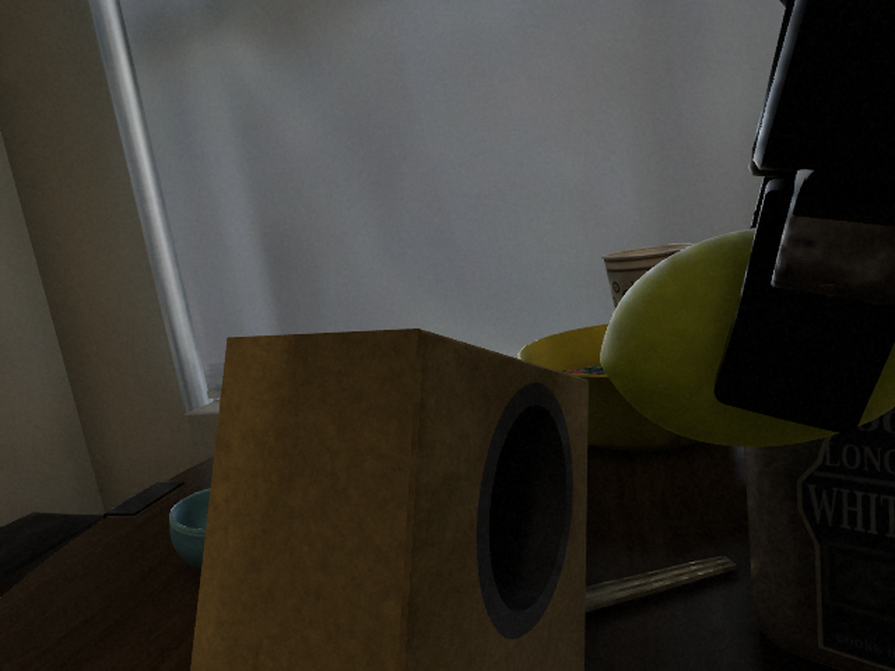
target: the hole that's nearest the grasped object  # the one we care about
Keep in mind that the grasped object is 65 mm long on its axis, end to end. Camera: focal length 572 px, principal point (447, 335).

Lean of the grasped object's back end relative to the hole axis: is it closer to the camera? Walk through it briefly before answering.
Leading end at (601, 360)
20 mm back along its center line: (690, 348)
If it were straight, that would be at (691, 359)
The difference has a component of 0.9 px closer to the camera
At about 0.9 px/mm, that's 0.9 / 0.9 = 1.0 mm
Its back end leans asin(1.0 / 20) = 3° that way, so its leading end points farther from the camera
Final answer: yes

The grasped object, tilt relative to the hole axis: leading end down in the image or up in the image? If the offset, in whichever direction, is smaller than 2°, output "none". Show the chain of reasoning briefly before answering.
Leading end at (601, 360)
20 mm back along its center line: (690, 348)
If it were straight, that would be at (691, 359)
The difference has a component of 10.7 px up in the image
At about 4.49 px/mm, that's 10.7 / 4.49 = 2.4 mm
Its back end leans asin(2.4 / 20) = 7° that way, so its leading end points down in the image
Final answer: down

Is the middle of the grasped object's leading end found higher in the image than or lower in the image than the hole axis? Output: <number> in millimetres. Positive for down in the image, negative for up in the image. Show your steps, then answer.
Leading end at (601, 360), hole at (533, 504)
Gap along the axis ≈ 15.8 mm
Pushed straight in, it lands at (539, 361)
Its miss has a component of 143.4 px up in the image
Scale that way ≈ 4.1 px/mm
Offset = 143.4 / 4.1 = 35.0 mm
Final answer: -35.0
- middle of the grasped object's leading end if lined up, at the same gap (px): (598, 512)
